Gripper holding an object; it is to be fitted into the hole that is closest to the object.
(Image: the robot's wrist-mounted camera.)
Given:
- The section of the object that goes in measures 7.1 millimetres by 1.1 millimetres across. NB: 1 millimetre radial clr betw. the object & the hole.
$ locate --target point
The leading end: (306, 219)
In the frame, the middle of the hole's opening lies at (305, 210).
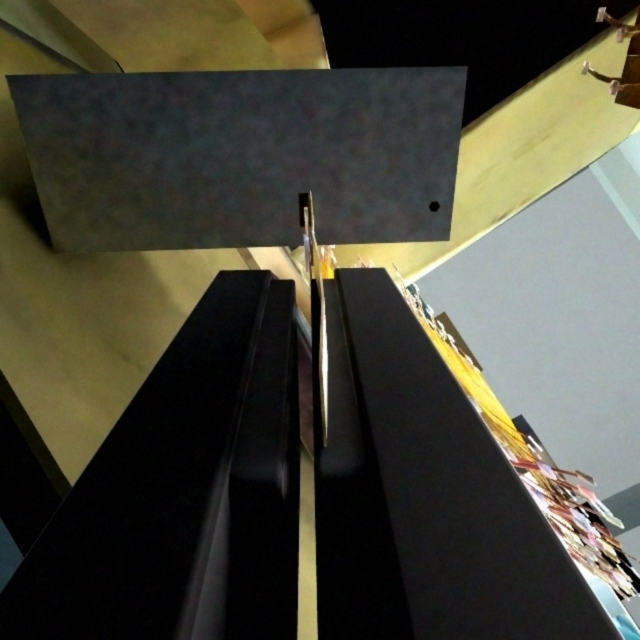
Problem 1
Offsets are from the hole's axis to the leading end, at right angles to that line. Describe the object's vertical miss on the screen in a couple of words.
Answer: Too far down

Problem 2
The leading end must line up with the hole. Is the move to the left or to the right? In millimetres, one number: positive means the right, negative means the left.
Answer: -0.3

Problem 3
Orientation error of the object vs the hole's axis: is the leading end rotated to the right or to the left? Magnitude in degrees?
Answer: 0.4° right

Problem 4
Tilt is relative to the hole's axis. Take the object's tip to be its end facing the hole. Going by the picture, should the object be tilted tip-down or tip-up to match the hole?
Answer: tip-up

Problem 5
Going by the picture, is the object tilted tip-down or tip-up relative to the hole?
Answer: tip-down

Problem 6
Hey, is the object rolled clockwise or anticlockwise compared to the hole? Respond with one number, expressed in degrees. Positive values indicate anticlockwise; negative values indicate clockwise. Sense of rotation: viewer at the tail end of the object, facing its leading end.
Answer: +1.7
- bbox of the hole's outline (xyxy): [299, 194, 310, 226]
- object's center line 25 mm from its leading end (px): (307, 237)
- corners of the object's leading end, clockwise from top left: (303, 207), (307, 206), (308, 231), (305, 231)
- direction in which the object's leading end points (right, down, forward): [-0.04, -0.37, 0.93]
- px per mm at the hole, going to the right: 3.4
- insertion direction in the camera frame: [-0.05, -0.44, 0.90]
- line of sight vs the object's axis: 10.0°

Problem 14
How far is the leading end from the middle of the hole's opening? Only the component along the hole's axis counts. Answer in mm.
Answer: Unclear when looking along the axis: about 0 to 9 mm. A look from the side would settle it.
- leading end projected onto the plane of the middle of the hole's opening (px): (306, 217)
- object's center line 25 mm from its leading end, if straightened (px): (308, 245)
